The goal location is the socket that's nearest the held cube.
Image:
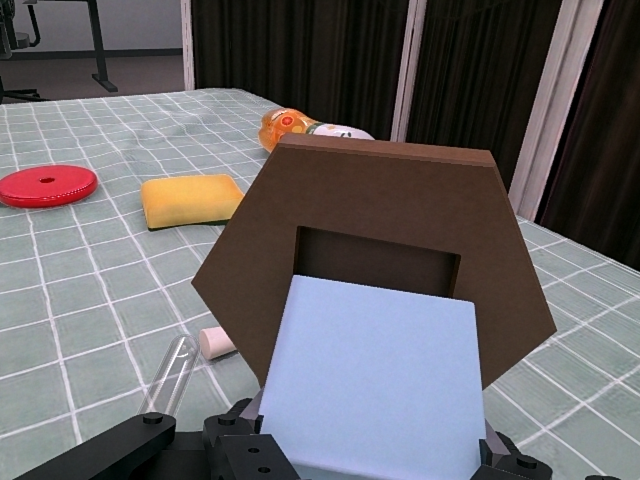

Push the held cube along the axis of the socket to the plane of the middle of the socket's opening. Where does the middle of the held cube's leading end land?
(374,315)

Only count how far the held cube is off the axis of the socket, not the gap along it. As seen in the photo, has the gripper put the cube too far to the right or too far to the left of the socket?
It has put it too far to the right.

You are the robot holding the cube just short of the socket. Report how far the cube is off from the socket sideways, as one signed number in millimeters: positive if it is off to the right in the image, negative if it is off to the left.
+4 mm

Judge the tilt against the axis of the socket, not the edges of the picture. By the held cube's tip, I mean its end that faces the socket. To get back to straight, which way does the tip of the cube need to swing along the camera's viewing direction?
Away from the camera

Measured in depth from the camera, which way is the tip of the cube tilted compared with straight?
Toward the camera

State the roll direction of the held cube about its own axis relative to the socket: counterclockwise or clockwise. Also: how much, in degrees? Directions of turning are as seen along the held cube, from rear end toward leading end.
1.5 degrees counterclockwise

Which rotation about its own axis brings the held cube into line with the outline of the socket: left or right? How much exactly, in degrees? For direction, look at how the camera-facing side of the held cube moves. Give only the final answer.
1.5 degrees right

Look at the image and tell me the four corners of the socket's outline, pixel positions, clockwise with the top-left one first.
(288,225), (464,245), (434,379), (285,357)

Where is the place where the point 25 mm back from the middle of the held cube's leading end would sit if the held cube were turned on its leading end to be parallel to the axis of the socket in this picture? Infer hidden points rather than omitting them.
(368,383)

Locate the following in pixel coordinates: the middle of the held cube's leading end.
(372,339)

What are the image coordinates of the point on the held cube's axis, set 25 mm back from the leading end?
(367,394)

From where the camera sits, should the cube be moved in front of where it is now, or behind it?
in front

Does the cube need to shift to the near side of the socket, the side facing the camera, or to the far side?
near

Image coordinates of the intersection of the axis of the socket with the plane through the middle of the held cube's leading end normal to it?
(363,330)

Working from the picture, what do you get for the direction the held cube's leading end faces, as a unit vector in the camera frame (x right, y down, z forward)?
[0.16, -0.68, 0.72]
